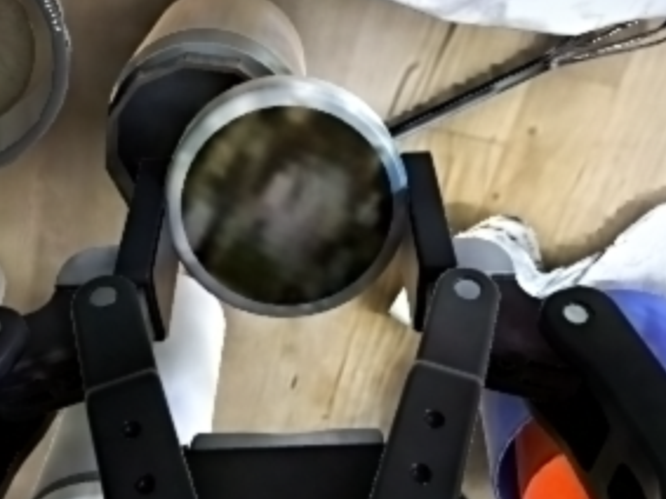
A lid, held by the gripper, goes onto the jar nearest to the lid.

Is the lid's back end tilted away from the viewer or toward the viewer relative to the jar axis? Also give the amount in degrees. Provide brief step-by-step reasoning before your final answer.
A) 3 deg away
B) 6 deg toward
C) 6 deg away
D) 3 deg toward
If it were straight, the lid would be seen about 27° from end-on
It's seen about 21° from end-on
Its back end leans 27 - 21 = 6° toward the viewer, so its leading end points away from the viewer
Answer: B

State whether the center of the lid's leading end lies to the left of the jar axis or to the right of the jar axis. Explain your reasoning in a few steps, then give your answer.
Leading end at (287, 190), jar at (202, 155)
Gap along the axis ≈ 15.3 mm
Pushed straight on, it lands at (287, 162)
Its miss has a component of 85.0 px to the right
Scale that way ≈ 4.02 px/mm
Offset = 85.0 / 4.02 = 21.1 mm
Answer: Right
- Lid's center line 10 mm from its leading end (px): (288, 206)
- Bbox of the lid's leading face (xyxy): [169, 74, 401, 294]
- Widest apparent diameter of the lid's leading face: 232 px
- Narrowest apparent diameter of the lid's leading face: 219 px
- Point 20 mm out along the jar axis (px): (193, 191)
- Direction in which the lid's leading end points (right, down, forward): [-0.07, -0.32, 0.95]
